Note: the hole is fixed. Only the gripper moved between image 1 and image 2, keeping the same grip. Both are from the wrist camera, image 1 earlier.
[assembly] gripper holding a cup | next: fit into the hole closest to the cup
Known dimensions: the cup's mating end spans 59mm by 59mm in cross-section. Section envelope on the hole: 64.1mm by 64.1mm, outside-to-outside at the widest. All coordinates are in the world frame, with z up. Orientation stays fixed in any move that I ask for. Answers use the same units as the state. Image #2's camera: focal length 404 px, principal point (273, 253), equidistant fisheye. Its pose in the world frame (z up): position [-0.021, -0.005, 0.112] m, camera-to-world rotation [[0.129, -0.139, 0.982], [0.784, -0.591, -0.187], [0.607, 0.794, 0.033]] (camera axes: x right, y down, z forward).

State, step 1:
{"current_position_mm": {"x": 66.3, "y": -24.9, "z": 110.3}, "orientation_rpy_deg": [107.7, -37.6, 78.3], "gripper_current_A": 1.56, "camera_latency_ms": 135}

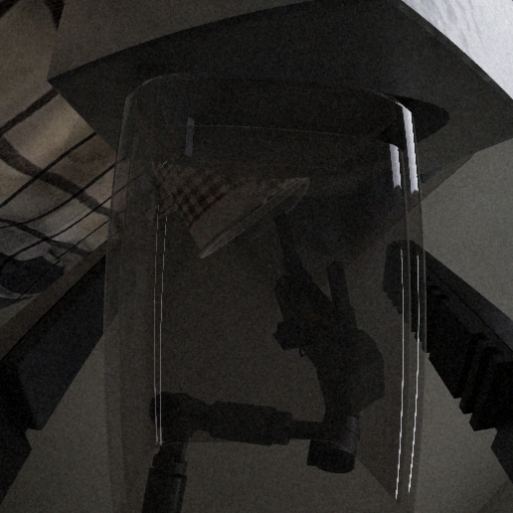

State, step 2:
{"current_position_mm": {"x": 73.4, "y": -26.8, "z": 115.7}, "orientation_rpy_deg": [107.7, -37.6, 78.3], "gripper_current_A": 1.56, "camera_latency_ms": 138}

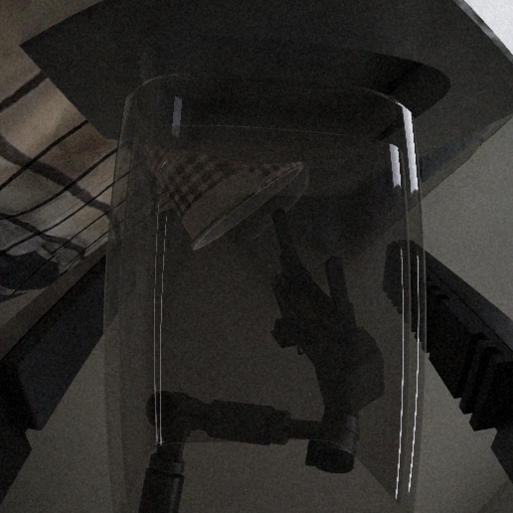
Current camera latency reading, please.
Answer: 138 ms
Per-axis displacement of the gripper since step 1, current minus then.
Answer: {"x": 7.1, "y": -1.9, "z": 5.4}
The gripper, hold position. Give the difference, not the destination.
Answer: {"x": 0.0, "y": 0.0, "z": 0.0}
